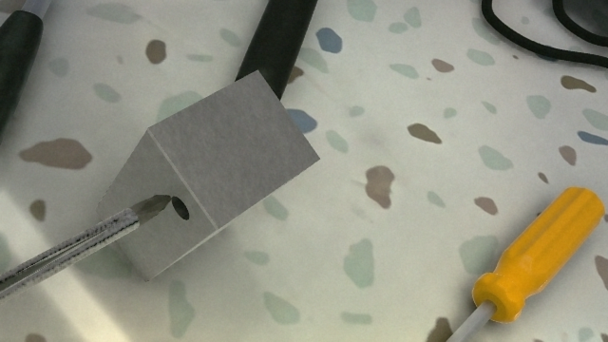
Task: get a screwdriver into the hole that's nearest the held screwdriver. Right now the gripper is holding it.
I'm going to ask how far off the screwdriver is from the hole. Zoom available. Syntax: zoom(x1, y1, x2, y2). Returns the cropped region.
zoom(70, 120, 230, 280)
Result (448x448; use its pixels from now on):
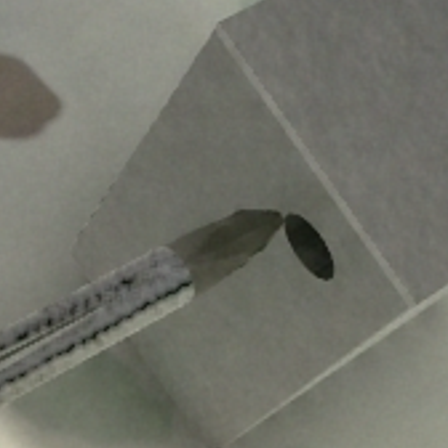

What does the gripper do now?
Tilt the screwdriver's back end 3° toward the bottom of the picture and 8° away from the viewer, pivoting on its leading end. Move the screwdriver 3.3 mm toward the bottom of the picture and 6.1 mm away from the viewer. Then slide it straight in.

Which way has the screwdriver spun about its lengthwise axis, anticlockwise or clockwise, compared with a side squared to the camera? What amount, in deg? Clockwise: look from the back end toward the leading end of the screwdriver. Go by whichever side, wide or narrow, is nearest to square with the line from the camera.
anticlockwise, 7°
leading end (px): x=279, y=217
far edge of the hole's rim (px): x=295, y=255
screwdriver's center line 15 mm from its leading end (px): x=123, y=301
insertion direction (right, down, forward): [0.68, -0.47, 0.56]
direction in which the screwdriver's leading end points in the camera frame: [0.62, -0.39, 0.68]
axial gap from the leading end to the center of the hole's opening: 3.3 mm
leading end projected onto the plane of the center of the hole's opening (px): x=312, y=197
